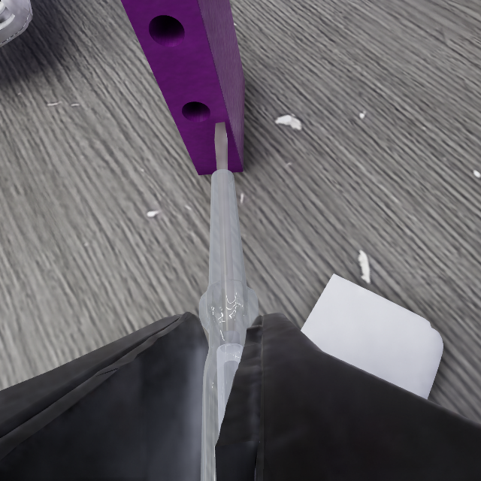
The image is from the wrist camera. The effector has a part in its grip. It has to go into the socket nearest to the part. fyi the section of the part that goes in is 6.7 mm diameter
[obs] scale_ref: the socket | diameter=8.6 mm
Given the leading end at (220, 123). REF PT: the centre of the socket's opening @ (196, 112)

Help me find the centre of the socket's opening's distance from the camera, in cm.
12.9 cm
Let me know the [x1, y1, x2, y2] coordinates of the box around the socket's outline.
[181, 101, 210, 121]
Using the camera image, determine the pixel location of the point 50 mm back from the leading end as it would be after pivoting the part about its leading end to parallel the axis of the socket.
(212, 277)
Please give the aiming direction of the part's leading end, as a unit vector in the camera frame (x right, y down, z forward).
[-0.06, -0.80, 0.60]
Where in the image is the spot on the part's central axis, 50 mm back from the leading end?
(226, 257)
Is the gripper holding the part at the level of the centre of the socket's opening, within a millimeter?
yes
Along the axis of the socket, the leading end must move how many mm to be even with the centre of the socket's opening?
0.9 mm
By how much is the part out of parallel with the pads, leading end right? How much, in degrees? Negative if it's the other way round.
+1
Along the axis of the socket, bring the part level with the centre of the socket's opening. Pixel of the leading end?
(220, 121)
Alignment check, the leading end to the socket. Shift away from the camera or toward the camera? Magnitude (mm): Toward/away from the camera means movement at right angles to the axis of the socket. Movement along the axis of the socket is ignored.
toward, 2.9 mm
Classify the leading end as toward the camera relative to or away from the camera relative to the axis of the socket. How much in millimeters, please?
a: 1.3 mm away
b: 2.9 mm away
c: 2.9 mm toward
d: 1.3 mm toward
b
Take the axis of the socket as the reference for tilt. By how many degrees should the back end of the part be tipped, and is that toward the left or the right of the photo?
3°, toward the left.
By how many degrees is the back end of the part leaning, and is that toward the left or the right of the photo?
3°, toward the right.
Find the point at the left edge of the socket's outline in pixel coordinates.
(181, 110)
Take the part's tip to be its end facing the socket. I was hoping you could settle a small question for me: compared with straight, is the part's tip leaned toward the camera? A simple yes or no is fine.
No
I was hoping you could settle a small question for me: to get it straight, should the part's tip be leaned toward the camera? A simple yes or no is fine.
Yes
